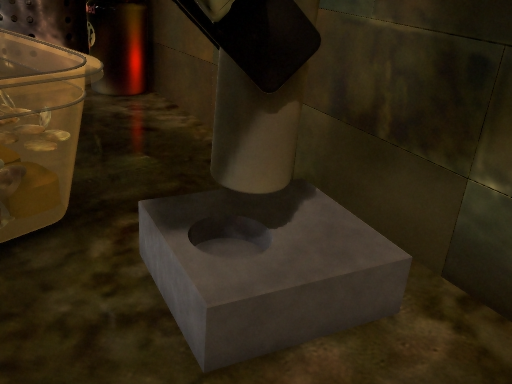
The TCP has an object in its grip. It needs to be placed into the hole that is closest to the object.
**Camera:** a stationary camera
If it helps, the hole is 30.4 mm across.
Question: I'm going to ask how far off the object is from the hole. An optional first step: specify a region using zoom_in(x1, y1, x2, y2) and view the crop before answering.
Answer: zoom_in(110, 30, 380, 300)
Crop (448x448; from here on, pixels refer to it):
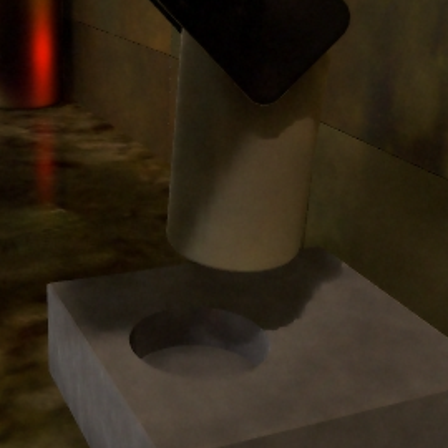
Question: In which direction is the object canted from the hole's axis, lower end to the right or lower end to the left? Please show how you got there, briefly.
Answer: Lower end at (232, 240)
20 mm back along its center line: (243, 149)
If it were straight, that would be at (240, 146)
The difference has a component of 3.5 px to the right
At about 5.13 px/mm, that's 3.5 / 5.13 = 0.7 mm
Its top leans asin(0.7 / 20) = 2° that way, so its lower end points to the left
=> left
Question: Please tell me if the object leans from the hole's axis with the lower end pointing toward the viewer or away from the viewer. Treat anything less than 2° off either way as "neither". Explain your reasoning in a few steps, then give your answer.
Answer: If it were straight, the object would be seen about 67° from end-on
It's seen about 63° from end-on
Its top leans 67 - 63 = 4° toward the viewer, so its lower end points away from the viewer
=> away
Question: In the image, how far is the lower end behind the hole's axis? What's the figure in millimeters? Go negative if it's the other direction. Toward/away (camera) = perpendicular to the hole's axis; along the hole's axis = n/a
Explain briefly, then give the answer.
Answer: Lower end at (232, 240), hole at (200, 340)
Gap along the axis ≈ 22.4 mm
Pushed straight in, it lands at (225, 335)
Its miss has a component of 6.2 px away from the viewer
Scale that way ≈ 2.3 px/mm
Offset = 6.2 / 2.3 = 2.7 mm
=> 2.7
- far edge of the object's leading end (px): (234, 211)
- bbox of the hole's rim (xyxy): [129, 307, 270, 378]
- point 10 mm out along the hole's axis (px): (202, 298)
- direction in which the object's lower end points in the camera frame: [-0.11, 0.87, 0.48]
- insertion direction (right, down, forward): [-0.08, 0.91, 0.42]
